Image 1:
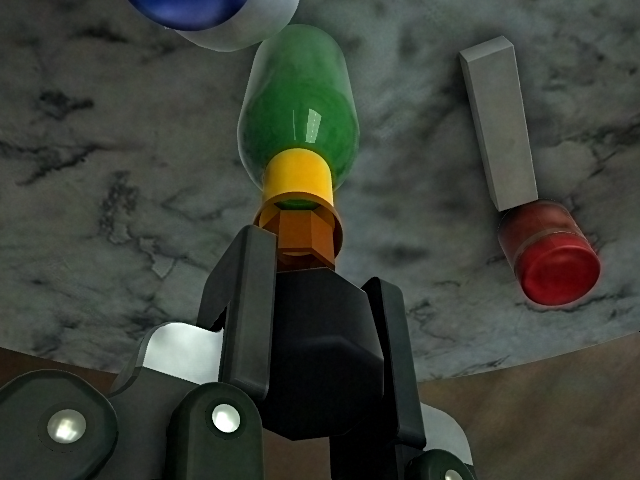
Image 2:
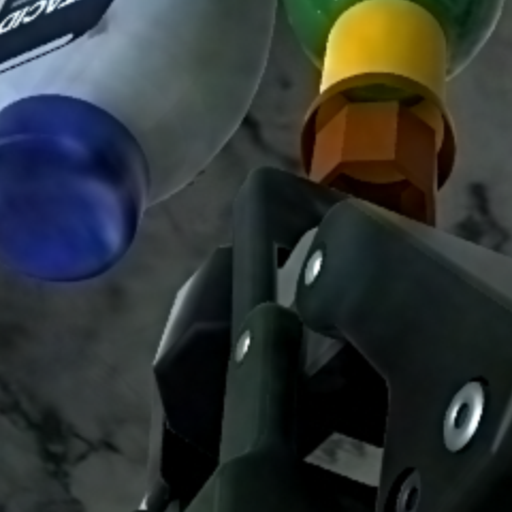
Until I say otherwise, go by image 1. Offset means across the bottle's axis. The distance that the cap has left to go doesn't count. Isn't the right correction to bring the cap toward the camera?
No
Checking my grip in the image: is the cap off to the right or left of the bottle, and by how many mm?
Right, 2.2 mm
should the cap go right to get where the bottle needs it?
no
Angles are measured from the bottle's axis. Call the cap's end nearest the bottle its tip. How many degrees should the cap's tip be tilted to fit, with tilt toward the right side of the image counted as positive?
4°
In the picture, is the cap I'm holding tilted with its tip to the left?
Yes
